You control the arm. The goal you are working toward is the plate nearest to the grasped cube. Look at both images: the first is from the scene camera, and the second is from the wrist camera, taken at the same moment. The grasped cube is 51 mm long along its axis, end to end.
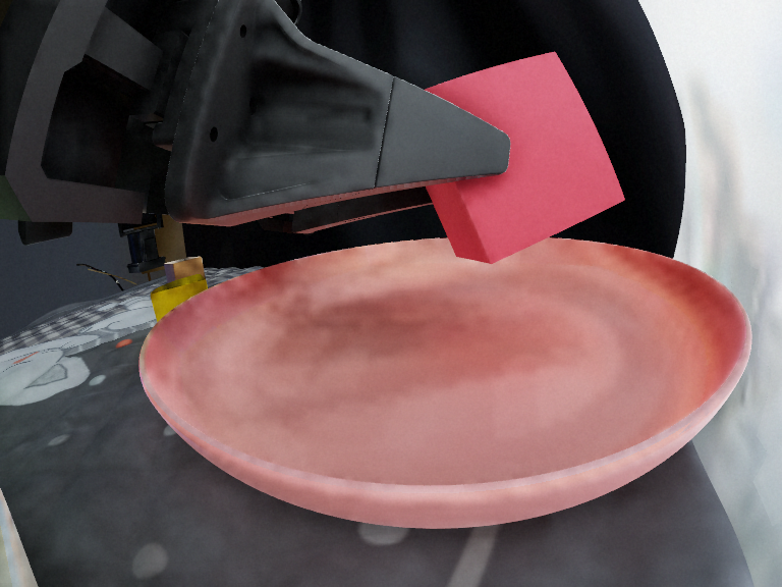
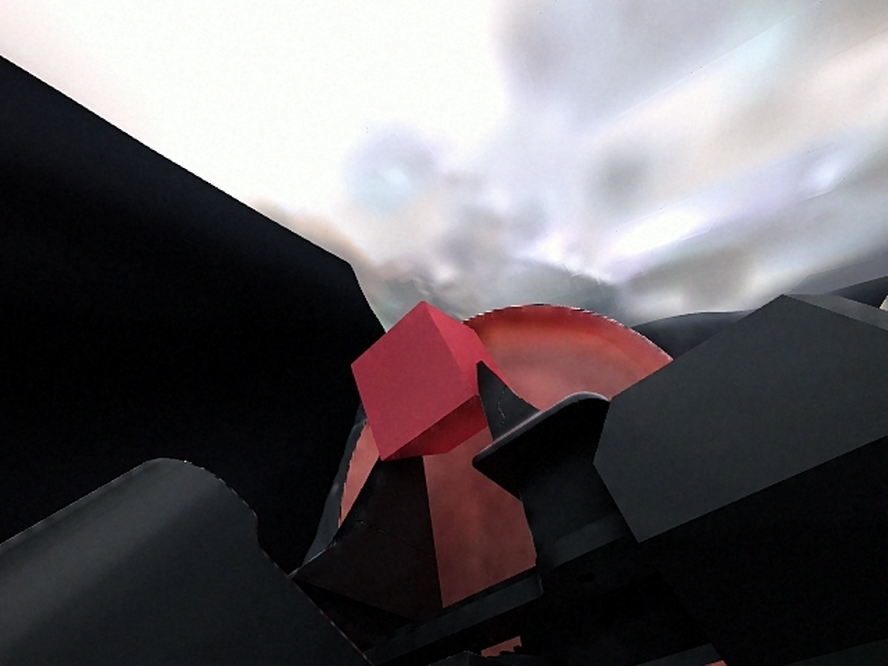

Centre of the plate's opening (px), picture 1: [441, 271]
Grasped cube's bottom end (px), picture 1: [532, 231]
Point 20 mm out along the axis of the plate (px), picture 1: [437, 214]
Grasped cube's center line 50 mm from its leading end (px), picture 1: [471, 101]
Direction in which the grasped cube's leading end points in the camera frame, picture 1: [0.42, 0.90, 0.13]
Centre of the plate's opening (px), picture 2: [478, 455]
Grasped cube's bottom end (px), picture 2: [461, 389]
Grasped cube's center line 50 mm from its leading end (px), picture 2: [404, 377]
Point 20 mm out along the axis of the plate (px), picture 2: [458, 442]
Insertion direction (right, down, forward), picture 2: [0.55, 0.56, 0.62]
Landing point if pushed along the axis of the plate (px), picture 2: [472, 399]
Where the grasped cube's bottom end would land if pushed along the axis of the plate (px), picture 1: [532, 267]

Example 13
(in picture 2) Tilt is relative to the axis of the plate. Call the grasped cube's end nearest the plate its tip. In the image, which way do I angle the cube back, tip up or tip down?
Tip down

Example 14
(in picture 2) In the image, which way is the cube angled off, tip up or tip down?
Tip up
